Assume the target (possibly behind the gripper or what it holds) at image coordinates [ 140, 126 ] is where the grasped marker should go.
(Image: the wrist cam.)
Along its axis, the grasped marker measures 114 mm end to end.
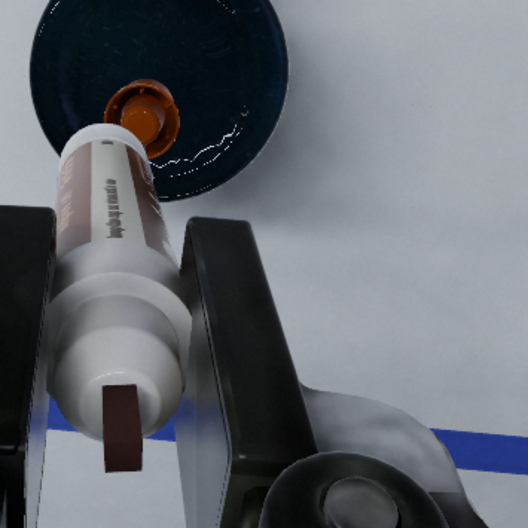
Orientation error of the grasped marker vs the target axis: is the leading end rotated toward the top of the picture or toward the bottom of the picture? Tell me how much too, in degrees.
down, 1 degree
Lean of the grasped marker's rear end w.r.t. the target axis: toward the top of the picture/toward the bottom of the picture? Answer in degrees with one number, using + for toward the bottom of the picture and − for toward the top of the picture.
-1
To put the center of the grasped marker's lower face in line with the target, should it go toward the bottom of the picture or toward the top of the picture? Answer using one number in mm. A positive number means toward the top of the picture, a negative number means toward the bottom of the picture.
+4
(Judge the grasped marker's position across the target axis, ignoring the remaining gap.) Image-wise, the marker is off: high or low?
Low
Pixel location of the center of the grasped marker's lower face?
[104, 167]
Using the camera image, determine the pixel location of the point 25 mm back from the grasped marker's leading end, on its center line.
[106, 196]
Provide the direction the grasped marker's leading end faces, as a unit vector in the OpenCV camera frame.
[-0.05, -0.36, 0.93]
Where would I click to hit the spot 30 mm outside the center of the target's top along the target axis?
[133, 152]
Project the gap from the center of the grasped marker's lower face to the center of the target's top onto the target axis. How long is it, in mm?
Hard to tell from nearly end-on: about 20 to 41 mm. A side view would help.
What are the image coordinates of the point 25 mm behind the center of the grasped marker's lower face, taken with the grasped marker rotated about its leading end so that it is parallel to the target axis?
[92, 198]
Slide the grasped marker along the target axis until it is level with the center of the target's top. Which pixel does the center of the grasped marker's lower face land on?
[113, 142]
